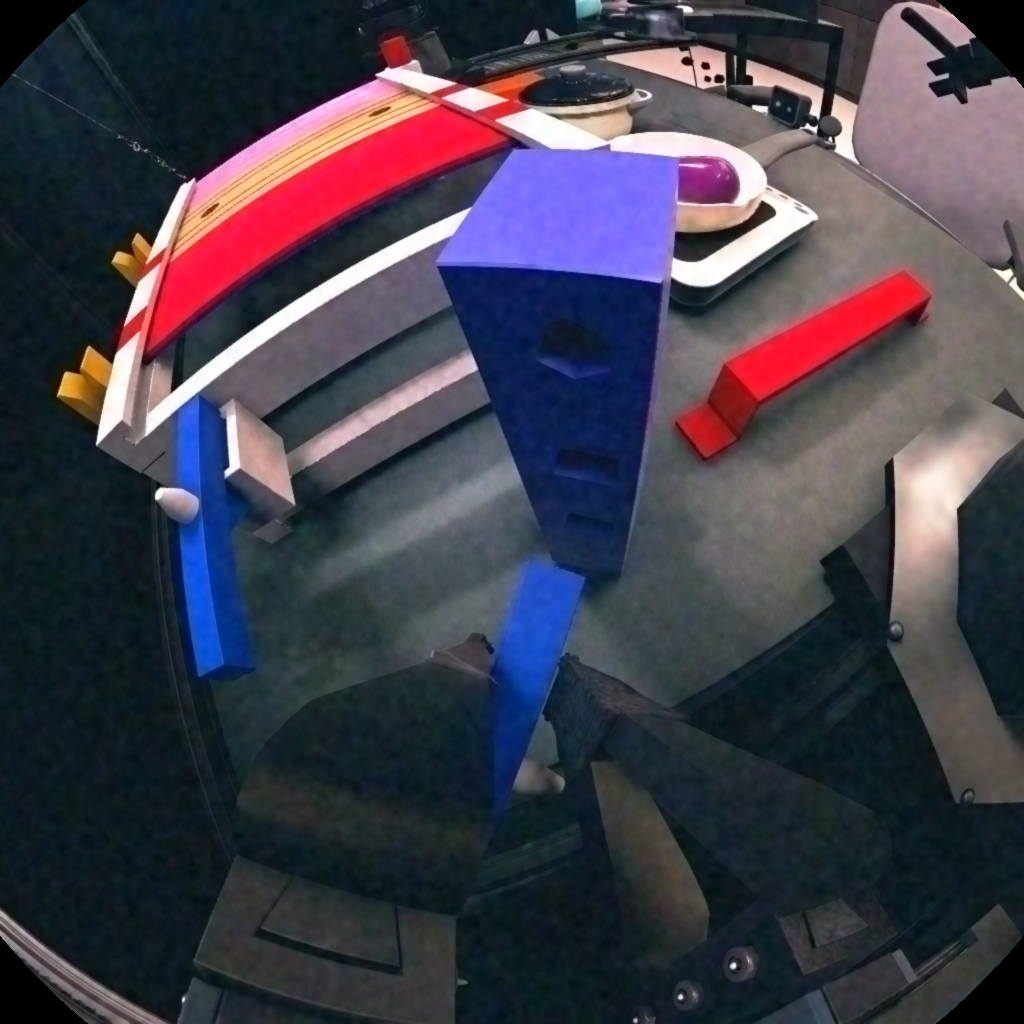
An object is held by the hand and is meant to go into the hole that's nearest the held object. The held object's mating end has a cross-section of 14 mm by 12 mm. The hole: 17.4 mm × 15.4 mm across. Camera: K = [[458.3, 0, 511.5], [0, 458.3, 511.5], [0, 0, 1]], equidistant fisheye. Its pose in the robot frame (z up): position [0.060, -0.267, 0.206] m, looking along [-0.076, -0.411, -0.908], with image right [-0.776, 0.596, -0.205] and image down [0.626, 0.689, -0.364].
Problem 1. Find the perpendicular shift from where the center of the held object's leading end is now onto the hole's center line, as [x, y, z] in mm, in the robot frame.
[-1.1, 1.6, 10.2]
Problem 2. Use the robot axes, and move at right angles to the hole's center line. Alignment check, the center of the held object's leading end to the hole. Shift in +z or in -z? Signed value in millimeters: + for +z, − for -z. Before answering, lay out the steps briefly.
Move right ≈ 0.0 mm, along [-0.56, 0.81, -0.18]
Move away from the camera ≈ -10.4 mm, along [0.10, -0.15, -0.98]
z: 0.0 × -0.18 + -10.4 × -0.98 = 10.2 mm
=> 10.2
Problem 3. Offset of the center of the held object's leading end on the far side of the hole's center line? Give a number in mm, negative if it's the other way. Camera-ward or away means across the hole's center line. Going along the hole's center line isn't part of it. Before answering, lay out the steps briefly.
Leading end at [554, 568], hole at [583, 467]
Gap along the axis ≈ 24.1 mm
Pushed straight in, it lands at [578, 483]
Its miss has a component of 16.6 px away from the camera
Scale that way ≈ 1.6 px/mm
Offset = 16.6 / 1.6 = 10.4 mm
=> 10.4
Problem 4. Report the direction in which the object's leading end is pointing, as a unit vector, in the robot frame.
[-0.84, -0.53, 0.10]
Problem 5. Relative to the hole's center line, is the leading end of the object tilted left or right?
right
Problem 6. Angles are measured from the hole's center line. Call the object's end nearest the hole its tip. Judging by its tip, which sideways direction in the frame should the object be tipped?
Left
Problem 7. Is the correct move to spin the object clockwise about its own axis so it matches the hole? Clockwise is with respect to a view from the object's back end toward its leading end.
no
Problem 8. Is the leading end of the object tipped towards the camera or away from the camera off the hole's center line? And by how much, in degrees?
6 degrees towards
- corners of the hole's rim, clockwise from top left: [545, 445], [618, 459], [617, 487], [552, 473]
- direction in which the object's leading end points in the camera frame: [0.32, -0.93, 0.19]
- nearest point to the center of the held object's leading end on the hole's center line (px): [557, 559]
